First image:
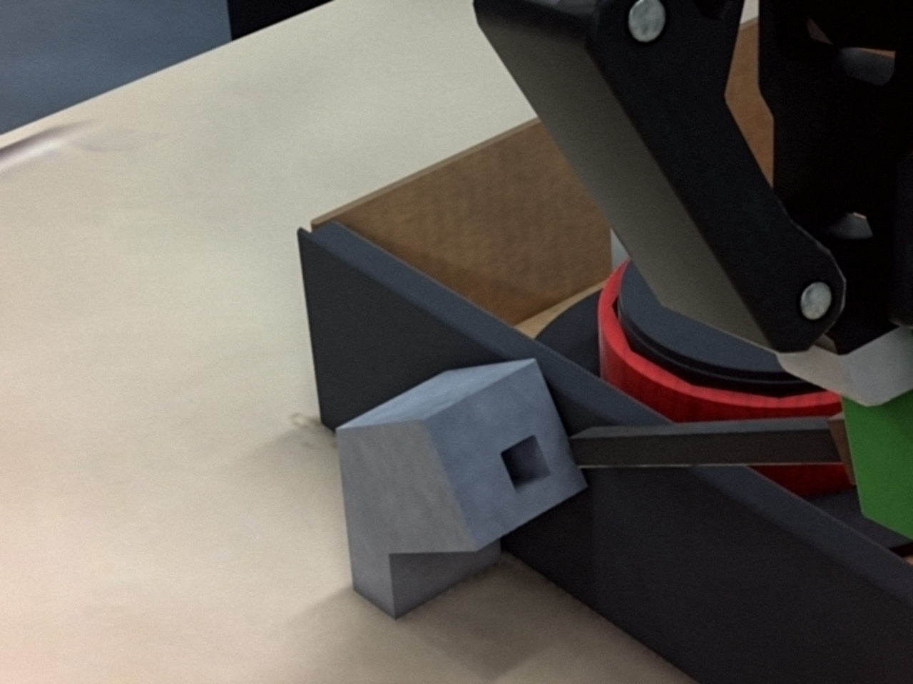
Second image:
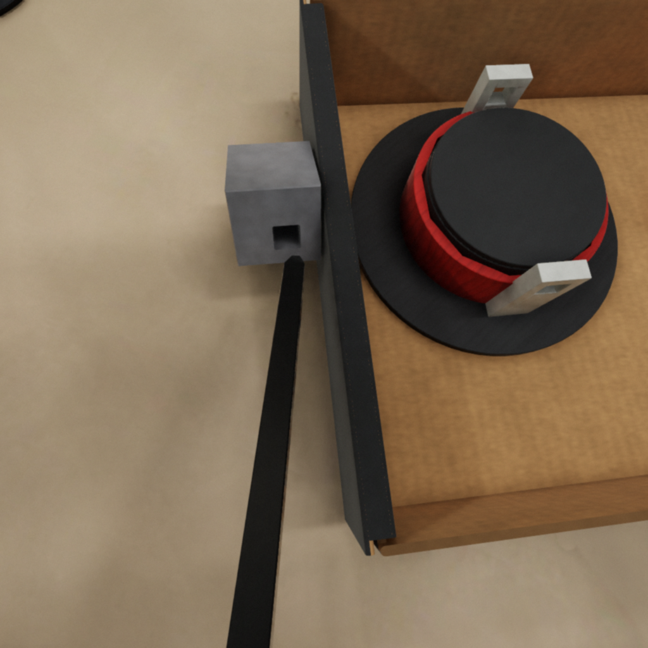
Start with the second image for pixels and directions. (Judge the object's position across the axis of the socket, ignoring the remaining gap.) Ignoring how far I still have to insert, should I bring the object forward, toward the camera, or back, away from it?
I should bring it back.

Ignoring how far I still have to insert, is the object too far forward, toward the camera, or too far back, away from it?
It's too far forward.

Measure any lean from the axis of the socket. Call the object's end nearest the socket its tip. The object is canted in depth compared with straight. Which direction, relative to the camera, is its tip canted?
Away from the camera

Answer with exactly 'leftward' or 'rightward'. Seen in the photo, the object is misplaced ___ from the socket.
rightward

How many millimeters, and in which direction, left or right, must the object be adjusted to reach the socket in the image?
1.9 mm, left

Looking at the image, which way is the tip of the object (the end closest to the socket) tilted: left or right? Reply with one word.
right

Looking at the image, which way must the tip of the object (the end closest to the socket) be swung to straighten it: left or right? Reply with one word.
left

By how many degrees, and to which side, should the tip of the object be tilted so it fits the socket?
8° to the left
